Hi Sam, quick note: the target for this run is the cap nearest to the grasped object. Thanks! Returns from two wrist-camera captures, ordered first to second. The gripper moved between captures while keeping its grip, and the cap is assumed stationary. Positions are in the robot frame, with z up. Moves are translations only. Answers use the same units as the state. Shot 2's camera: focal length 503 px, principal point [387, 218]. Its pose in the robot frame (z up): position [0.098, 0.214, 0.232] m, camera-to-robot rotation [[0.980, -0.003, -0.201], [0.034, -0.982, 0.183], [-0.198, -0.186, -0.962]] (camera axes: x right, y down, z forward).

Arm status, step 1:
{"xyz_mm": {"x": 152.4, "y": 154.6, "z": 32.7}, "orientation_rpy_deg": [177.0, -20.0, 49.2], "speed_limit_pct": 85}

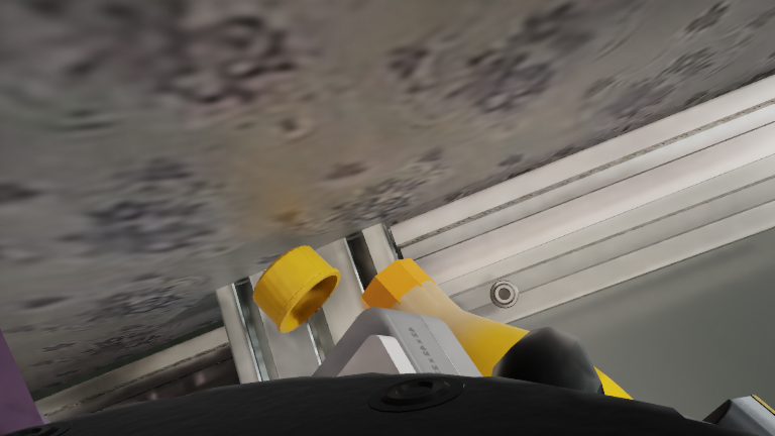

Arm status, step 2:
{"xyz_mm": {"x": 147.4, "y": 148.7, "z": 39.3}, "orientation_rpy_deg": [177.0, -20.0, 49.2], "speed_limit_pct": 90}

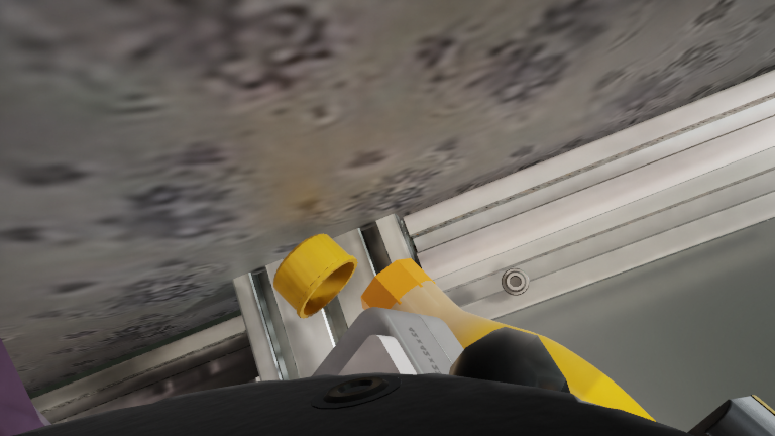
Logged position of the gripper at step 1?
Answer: {"x": 152.4, "y": 154.6, "z": 32.7}
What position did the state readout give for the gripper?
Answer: {"x": 147.4, "y": 148.7, "z": 39.3}
